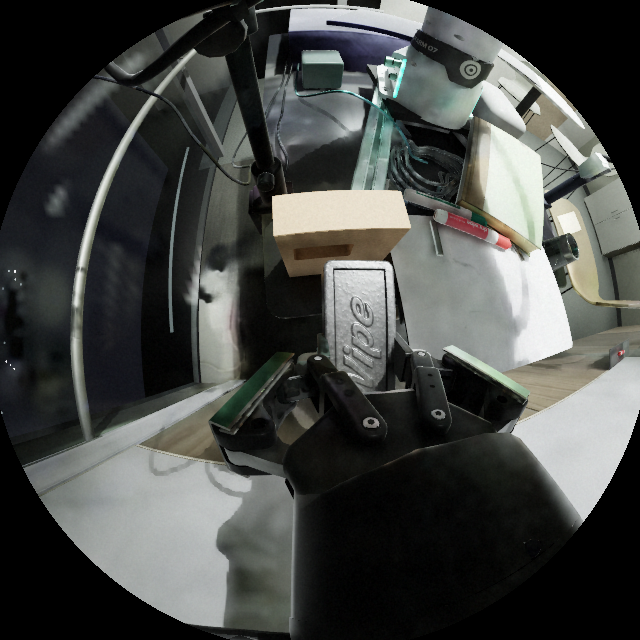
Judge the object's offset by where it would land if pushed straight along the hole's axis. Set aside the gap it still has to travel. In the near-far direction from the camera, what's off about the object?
It's too near the camera.

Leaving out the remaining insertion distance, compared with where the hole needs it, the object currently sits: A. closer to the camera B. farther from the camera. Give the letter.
A

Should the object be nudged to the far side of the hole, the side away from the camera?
Yes

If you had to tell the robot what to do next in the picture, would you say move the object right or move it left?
I'd say move it left.

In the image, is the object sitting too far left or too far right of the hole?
Right

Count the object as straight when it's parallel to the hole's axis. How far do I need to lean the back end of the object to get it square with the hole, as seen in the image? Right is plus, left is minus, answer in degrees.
5°

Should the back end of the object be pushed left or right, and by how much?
Right, 5°

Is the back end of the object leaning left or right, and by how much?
Left, 5°
